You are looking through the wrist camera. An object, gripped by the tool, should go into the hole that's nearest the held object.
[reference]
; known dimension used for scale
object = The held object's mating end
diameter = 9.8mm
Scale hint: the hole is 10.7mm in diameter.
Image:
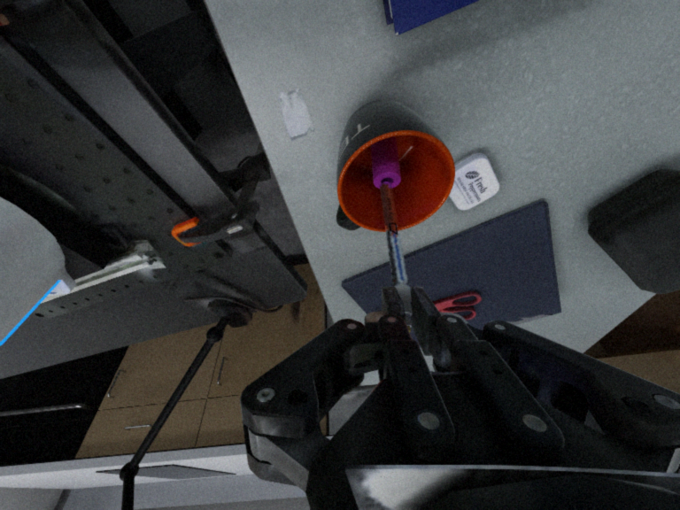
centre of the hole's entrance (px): (387, 181)
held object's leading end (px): (385, 185)
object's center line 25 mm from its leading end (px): (388, 206)
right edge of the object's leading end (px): (391, 184)
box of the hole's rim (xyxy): [380, 177, 393, 185]
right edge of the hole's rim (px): (393, 180)
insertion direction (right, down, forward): [-0.01, -0.93, 0.37]
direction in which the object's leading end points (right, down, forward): [0.00, -0.81, 0.59]
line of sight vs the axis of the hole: 54.0°
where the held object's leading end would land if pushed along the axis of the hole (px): (385, 180)
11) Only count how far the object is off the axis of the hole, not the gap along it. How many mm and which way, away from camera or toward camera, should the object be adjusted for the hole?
2.2 mm away from the camera.
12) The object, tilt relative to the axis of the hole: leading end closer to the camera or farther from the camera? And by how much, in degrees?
14.3° farther
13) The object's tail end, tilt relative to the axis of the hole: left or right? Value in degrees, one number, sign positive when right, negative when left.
2.3
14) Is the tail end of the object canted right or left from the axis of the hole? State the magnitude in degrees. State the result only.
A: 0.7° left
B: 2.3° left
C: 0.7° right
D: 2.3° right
D
